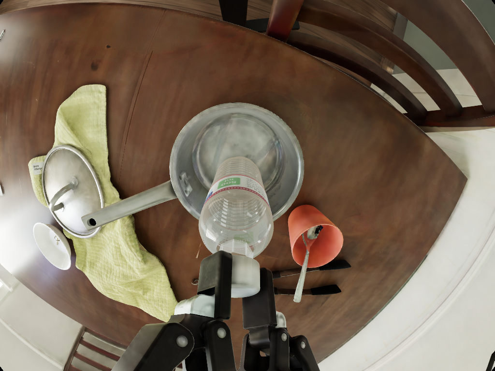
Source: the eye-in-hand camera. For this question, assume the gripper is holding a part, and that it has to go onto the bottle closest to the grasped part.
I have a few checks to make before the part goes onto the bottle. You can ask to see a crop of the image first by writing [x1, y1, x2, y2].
[200, 220, 300, 320]
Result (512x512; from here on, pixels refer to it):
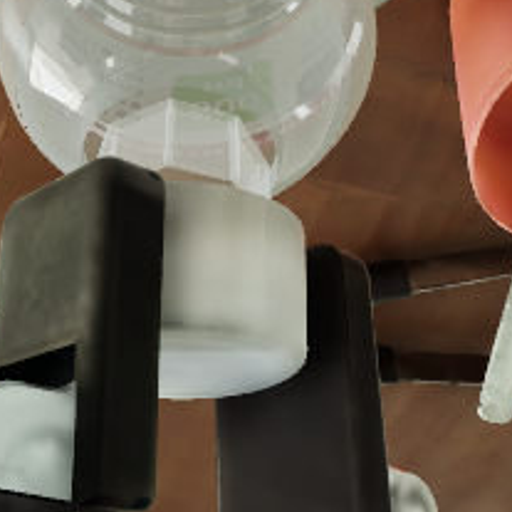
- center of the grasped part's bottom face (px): (178, 235)
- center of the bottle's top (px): (176, 230)
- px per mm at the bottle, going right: 7.7
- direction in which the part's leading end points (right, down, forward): [-0.01, -0.69, 0.72]
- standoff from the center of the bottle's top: 9.3 mm
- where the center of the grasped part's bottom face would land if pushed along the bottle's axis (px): (179, 186)
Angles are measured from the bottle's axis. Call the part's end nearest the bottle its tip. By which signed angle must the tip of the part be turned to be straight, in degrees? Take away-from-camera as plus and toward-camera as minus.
+23°
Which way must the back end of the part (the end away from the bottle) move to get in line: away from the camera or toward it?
Toward it
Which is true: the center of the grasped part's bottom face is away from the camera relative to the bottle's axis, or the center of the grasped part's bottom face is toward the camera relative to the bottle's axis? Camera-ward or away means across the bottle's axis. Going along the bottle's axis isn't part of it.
toward
